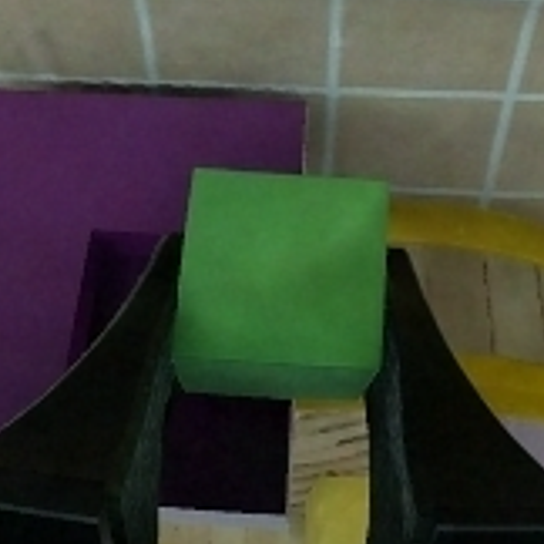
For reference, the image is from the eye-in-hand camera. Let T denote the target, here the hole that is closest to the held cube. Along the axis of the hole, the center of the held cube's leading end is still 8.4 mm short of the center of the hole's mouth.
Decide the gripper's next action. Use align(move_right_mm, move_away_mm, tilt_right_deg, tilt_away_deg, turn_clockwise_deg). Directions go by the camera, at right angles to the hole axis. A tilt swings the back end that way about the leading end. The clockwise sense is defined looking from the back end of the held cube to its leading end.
align(-23.3, 11.1, -3, 4, 0)
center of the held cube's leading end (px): (278, 317)
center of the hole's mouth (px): (159, 309)
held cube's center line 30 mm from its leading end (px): (285, 272)
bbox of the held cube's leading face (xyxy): [183, 233, 366, 402]
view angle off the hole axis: 21°
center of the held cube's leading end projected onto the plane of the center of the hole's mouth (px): (279, 329)
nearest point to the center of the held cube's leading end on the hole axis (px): (153, 296)
